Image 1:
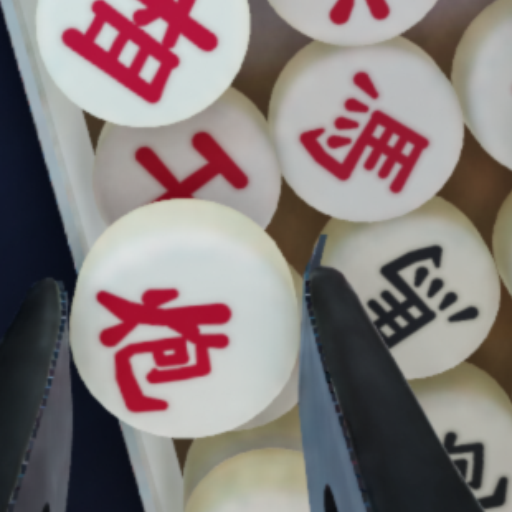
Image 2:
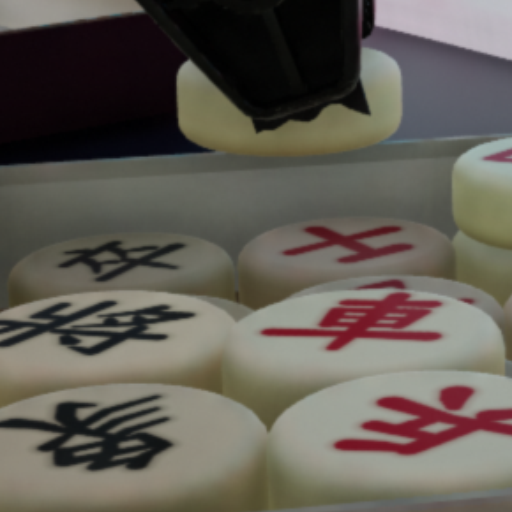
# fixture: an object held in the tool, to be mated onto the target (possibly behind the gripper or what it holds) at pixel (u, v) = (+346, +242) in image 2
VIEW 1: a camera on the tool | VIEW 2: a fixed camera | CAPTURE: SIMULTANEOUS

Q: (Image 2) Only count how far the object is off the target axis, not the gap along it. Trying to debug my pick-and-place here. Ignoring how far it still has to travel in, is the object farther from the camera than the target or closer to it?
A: Farther

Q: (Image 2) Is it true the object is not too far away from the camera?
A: No

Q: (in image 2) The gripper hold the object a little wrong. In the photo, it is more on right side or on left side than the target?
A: Left side

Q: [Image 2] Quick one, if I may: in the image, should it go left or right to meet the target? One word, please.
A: right

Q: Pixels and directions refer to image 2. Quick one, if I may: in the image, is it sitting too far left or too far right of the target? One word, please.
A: left
